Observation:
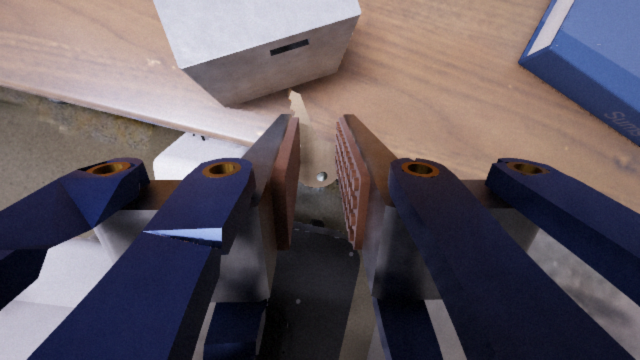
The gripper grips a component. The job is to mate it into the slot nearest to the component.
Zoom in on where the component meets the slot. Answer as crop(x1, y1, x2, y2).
crop(210, 20, 410, 220)
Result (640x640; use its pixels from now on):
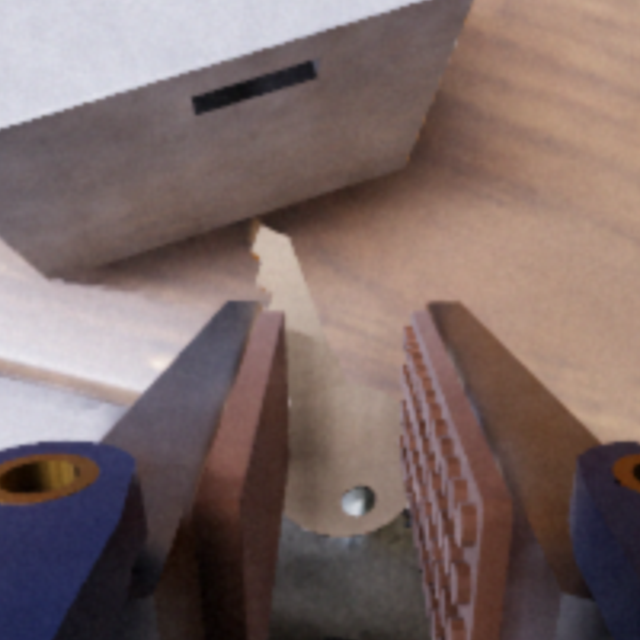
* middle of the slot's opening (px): (256, 87)
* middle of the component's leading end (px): (263, 227)
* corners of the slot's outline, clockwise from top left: (191, 97), (319, 57), (317, 78), (195, 115)
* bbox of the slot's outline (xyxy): [191, 57, 319, 115]
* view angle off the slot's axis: 65 degrees
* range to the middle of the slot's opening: 12.4 cm
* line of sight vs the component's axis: 64 degrees
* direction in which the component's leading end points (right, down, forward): [-0.32, -0.94, 0.09]
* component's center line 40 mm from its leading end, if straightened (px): (356, 495)
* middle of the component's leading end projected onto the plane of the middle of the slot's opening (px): (218, 100)
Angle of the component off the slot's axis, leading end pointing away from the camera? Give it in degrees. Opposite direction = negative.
10
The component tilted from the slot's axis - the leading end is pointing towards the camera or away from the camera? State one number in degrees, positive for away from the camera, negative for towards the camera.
10
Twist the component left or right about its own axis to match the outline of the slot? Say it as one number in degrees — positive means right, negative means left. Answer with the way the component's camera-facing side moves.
1
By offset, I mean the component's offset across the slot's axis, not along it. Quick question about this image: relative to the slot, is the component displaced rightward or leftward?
It's displaced leftward.
